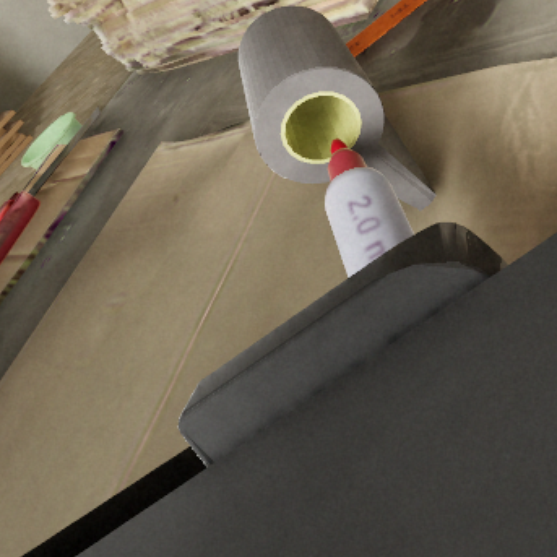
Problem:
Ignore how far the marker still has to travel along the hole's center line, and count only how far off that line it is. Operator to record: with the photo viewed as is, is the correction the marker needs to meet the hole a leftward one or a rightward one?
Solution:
Leftward
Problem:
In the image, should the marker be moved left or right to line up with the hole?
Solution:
Left
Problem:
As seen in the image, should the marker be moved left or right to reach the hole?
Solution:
Left
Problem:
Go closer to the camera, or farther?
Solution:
Closer.
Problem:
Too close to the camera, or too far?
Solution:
Too far.
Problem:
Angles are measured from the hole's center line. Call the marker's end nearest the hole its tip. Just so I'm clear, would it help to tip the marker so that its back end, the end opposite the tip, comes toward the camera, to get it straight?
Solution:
Yes
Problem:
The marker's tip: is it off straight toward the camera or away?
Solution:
Toward, by 12°.
